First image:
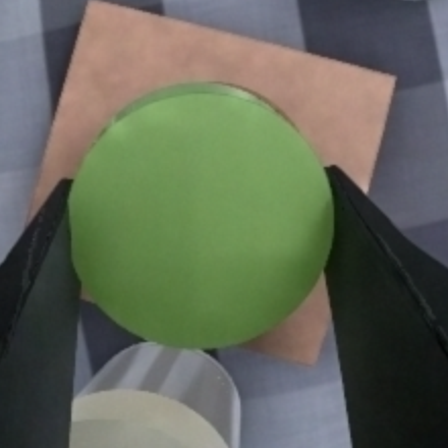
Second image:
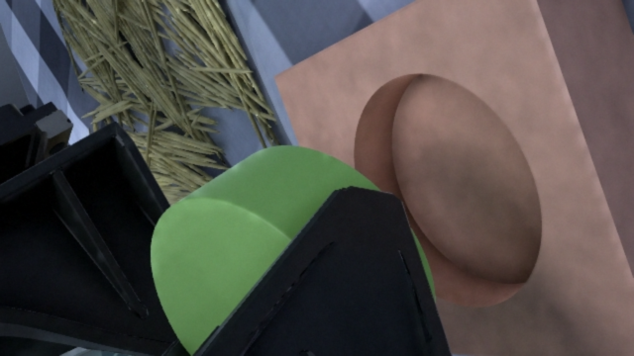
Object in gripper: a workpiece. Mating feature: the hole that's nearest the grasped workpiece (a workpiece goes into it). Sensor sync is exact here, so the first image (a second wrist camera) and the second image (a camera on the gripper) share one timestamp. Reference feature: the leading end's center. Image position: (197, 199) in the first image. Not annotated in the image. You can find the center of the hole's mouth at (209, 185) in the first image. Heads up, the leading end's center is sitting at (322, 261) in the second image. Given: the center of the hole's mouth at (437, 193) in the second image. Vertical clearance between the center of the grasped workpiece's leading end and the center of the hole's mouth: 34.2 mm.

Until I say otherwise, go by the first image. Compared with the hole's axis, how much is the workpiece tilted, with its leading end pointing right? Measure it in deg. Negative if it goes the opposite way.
-7
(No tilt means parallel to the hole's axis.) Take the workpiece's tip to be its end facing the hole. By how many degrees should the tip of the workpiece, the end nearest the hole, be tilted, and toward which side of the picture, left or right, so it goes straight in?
7° to the right
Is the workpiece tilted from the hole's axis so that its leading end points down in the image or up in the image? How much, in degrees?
up, 12°
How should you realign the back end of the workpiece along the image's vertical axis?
Tilt it up
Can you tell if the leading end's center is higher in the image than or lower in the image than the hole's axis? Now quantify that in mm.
lower, 2 mm
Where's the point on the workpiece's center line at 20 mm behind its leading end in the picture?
(200, 225)
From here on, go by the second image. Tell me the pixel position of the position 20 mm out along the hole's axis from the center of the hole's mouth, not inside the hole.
(370, 225)
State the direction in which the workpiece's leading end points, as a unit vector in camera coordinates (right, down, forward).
[0.59, -0.44, 0.68]
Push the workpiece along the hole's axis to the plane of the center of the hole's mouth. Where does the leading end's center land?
(441, 202)
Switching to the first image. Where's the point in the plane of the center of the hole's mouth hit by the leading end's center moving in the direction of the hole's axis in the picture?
(209, 193)
